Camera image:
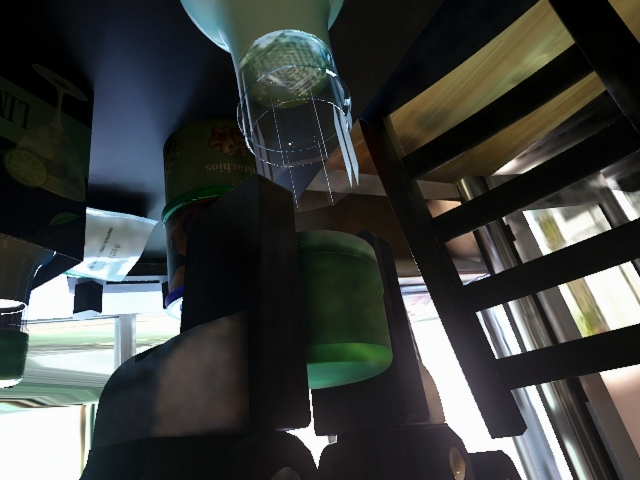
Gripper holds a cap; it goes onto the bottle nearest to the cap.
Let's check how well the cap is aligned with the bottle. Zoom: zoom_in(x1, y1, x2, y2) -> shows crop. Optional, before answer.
zoom_in(160, 20, 550, 410)
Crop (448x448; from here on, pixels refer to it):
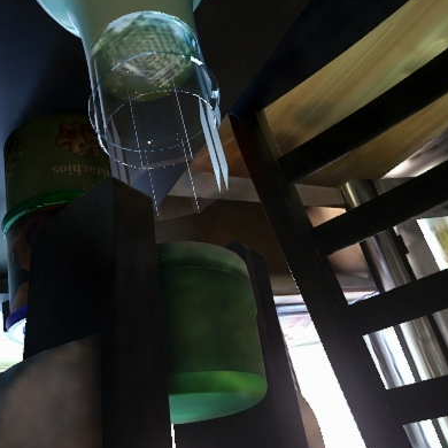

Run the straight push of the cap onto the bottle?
No. Swing the cap's rear end 4.3° right and 6.5° farther from the camera, pivoting on its leading end. Shift the cap 3.7 mm right and 1.7 mm closer to the camera. Then slide it straight on.

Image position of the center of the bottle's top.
(173,191)

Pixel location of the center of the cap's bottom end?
(170,281)

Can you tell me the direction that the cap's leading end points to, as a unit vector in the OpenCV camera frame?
[-0.11, -0.86, 0.49]

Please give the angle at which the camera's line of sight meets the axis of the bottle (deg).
59.0°

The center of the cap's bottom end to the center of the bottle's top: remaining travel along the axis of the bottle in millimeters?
15.5 mm

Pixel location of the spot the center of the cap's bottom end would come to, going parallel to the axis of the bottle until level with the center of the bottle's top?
(154,200)

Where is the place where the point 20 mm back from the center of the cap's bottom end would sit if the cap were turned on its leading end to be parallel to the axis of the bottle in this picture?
(194,406)
